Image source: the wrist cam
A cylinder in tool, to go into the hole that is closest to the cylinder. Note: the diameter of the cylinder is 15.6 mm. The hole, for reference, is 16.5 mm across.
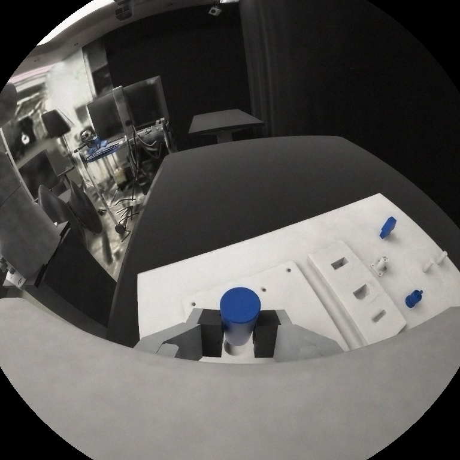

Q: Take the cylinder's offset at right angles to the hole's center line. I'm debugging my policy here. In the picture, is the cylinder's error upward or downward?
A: Upward
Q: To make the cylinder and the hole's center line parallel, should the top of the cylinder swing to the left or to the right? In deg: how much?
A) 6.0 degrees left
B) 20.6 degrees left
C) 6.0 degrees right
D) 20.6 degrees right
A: A
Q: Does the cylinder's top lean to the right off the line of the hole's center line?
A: Yes
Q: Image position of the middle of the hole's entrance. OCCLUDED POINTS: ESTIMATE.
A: (235, 345)
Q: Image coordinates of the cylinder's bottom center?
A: (237, 334)
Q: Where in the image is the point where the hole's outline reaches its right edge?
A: (246, 344)
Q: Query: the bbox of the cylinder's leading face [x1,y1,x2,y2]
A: [224, 322, 250, 346]
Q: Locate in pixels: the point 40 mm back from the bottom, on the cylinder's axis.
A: (239, 312)
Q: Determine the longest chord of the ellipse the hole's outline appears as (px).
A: 22 px
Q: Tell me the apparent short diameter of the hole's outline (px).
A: 21 px
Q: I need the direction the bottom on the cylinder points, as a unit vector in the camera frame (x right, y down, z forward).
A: [0.01, 0.72, 0.69]
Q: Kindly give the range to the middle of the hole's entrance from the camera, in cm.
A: 14.5 cm
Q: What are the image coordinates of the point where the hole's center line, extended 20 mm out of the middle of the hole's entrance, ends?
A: (232, 339)
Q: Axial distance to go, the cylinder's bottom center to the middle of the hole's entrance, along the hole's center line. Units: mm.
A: Hard to tell from nearly end-on: roughly 23 to 39 mm. A side view would settle it.
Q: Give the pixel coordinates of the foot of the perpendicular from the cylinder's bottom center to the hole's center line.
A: (230, 337)
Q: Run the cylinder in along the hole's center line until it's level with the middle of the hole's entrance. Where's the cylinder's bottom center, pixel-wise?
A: (240, 342)
